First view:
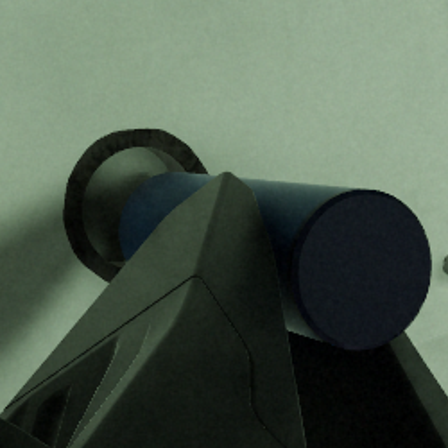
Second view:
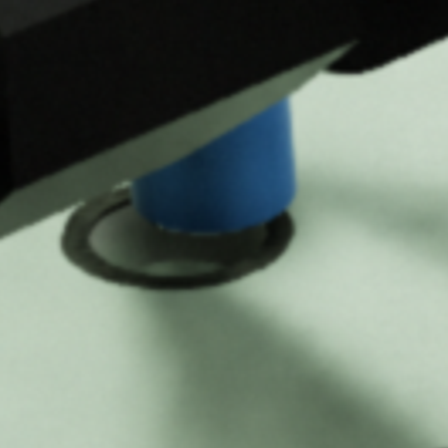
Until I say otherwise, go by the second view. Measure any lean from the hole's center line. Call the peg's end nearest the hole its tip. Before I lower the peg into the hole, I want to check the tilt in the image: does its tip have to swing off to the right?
No
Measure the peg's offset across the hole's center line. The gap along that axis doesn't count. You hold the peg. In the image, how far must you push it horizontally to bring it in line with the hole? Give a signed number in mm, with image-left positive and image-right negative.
+3.7 mm
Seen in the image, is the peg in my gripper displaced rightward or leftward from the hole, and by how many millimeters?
Rightward, 3.7 mm
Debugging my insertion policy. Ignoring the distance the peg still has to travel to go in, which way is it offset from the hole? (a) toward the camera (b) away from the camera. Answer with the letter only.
b
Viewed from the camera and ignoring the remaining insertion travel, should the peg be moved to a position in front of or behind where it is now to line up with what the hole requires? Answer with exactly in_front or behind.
in_front
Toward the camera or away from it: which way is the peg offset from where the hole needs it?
Away
